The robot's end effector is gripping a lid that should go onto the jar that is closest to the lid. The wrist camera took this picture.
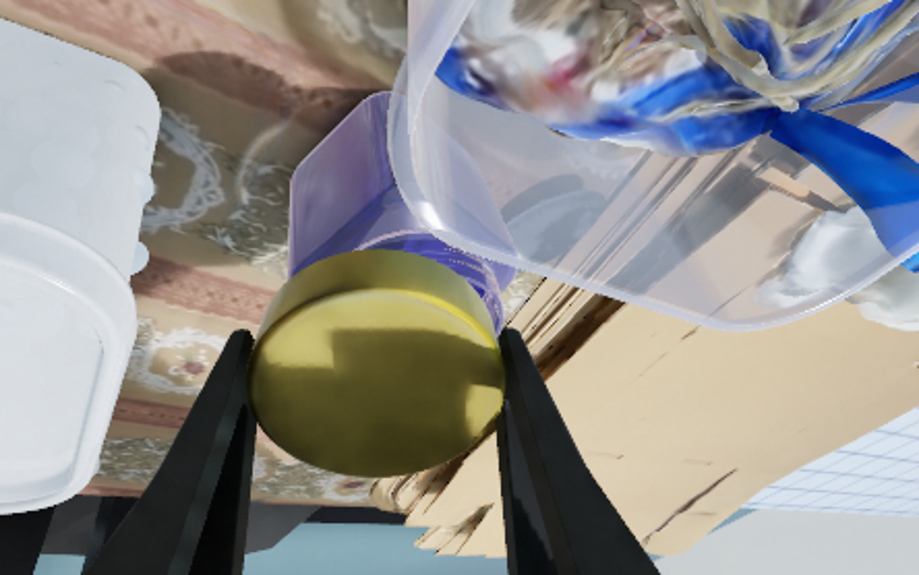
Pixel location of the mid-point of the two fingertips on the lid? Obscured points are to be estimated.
(377, 337)
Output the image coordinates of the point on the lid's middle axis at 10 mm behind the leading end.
(377, 378)
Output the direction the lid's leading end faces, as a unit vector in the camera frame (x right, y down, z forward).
[-0.03, -0.49, 0.87]
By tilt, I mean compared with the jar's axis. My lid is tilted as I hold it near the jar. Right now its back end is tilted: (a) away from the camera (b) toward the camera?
b
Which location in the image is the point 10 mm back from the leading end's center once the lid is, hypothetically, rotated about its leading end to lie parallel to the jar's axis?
(382, 384)
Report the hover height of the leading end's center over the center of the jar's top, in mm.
16 mm
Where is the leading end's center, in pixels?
(377, 348)
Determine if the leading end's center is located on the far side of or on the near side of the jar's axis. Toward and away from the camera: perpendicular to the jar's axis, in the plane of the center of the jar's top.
Near side
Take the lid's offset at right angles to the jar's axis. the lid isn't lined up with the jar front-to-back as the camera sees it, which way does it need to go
back, away from the camera
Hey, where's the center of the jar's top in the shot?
(419, 334)
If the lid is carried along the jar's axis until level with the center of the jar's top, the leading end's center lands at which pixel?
(371, 298)
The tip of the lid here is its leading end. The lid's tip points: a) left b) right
b
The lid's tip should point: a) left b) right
a
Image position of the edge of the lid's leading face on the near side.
(360, 249)
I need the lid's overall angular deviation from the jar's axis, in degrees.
14°
